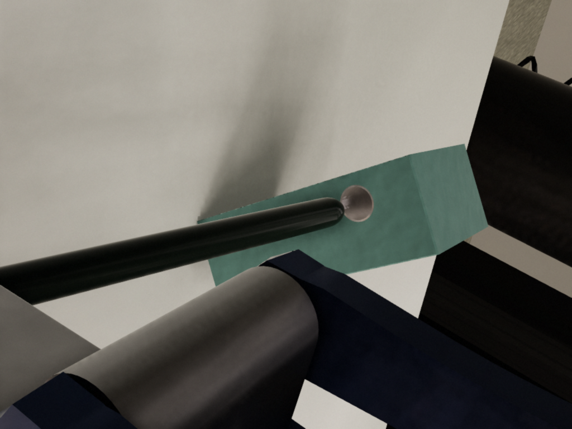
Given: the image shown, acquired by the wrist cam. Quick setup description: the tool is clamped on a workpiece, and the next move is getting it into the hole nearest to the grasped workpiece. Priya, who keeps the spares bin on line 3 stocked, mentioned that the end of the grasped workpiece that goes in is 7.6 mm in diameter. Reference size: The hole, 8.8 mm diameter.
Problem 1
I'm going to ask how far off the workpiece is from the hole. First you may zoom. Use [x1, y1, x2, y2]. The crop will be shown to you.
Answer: [260, 130, 380, 250]
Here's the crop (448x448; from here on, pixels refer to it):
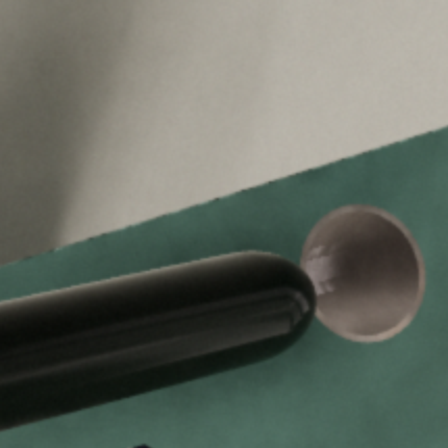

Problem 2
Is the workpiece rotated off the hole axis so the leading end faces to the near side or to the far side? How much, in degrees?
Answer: 8.2° to the near side

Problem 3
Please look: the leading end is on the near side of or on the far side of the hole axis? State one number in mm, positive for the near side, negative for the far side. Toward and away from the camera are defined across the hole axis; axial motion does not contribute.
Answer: -2.1

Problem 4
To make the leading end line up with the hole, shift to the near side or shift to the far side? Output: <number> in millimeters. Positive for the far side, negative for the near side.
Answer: -2.1
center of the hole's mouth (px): [361, 273]
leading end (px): [301, 294]
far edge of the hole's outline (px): [308, 289]
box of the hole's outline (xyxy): [306, 211, 419, 335]
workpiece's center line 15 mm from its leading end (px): [162, 327]
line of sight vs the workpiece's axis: 37.4°
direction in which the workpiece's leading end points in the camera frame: [0.65, -0.15, 0.74]
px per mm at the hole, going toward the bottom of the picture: 14.3
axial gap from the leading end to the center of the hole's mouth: 5.4 mm
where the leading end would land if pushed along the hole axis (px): [337, 283]
